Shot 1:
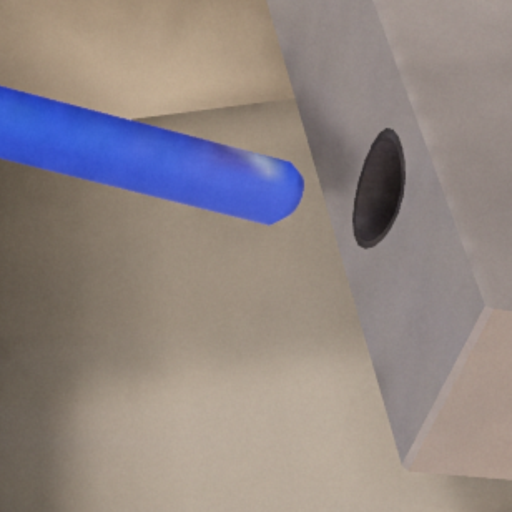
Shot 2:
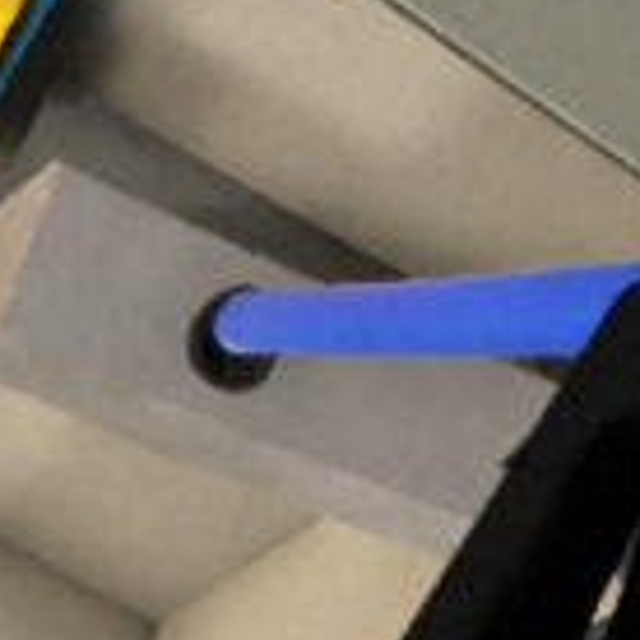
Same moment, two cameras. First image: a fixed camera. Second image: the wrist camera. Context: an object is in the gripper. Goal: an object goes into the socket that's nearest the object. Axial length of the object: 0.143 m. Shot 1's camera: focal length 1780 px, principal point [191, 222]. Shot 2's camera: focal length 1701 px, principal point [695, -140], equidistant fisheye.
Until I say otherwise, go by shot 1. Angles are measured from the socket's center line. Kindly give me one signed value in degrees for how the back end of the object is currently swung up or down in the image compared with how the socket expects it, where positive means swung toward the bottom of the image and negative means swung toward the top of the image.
-7°
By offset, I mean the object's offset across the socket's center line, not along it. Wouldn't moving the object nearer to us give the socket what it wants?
No
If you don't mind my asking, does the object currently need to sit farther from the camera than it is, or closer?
farther
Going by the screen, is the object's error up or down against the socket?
The error is down on the screen.
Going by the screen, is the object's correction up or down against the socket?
The correction is up on the screen.
